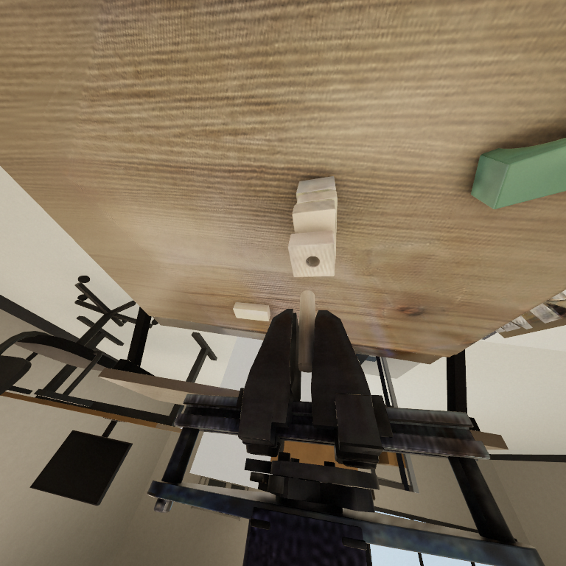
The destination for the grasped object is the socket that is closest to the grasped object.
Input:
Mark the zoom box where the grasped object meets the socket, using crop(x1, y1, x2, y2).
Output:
crop(230, 240, 350, 360)
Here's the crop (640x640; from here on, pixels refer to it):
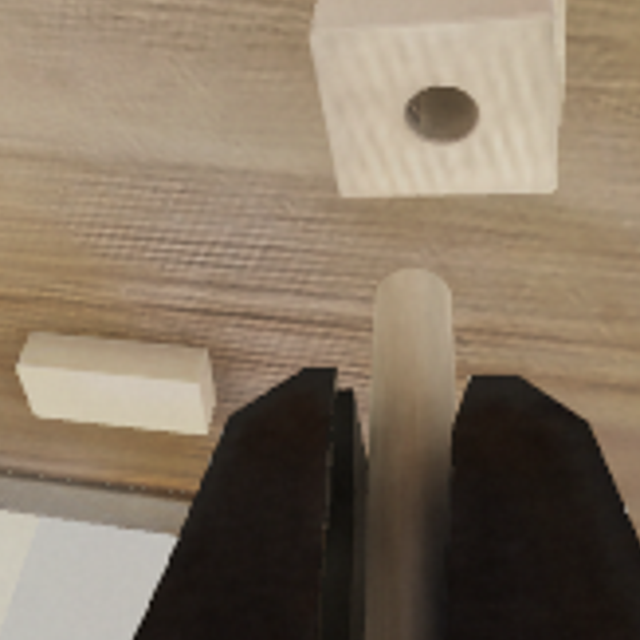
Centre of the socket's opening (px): [441, 117]
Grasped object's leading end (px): [413, 295]
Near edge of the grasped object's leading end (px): [414, 266]
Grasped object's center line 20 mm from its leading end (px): [412, 423]
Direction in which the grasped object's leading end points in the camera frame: [0.11, -0.63, 0.77]
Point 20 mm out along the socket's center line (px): [435, 225]
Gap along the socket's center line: 24 mm
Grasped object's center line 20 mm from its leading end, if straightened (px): [403, 437]
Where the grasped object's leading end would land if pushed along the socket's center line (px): [422, 165]
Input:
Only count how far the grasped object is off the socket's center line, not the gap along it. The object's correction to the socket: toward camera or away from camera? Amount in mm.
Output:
Toward camera, 9 mm.
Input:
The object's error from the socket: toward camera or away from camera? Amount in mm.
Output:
Away from camera, 9 mm.
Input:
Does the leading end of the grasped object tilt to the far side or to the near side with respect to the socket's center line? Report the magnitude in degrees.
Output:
7 degrees to the far side
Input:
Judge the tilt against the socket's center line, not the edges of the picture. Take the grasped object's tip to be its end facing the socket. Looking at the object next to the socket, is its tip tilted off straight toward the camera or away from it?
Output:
Its tip is tilted off away from the camera.
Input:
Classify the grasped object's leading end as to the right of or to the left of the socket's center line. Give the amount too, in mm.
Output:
2 mm left
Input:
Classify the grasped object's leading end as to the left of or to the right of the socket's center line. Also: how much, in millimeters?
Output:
2 mm left
